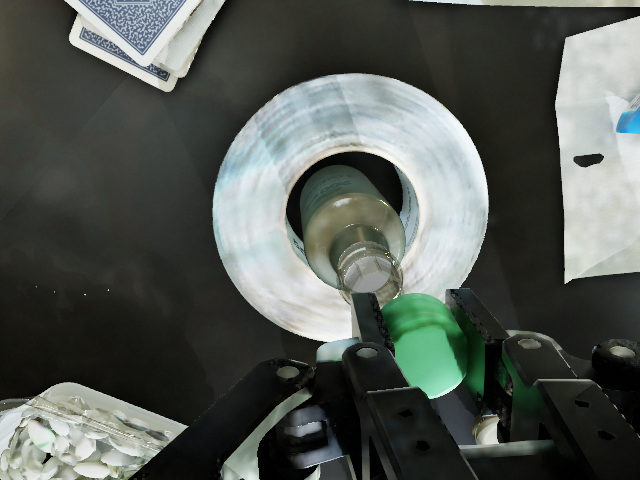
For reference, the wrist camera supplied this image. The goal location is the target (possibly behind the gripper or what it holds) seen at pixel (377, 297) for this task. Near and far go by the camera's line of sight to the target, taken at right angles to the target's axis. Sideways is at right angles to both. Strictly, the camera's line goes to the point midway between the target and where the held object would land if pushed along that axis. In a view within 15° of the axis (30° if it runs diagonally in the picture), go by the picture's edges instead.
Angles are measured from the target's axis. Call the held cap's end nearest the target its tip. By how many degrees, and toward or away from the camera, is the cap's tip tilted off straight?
3 degrees, toward the camera.
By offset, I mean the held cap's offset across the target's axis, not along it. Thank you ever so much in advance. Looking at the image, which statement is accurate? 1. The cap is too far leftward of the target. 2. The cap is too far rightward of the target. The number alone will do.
2
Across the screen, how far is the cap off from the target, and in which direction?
6 mm to the right
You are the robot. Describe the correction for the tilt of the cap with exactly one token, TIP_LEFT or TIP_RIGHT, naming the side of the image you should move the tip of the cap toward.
TIP_LEFT
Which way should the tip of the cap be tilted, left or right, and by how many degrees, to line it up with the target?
Left, 2 degrees
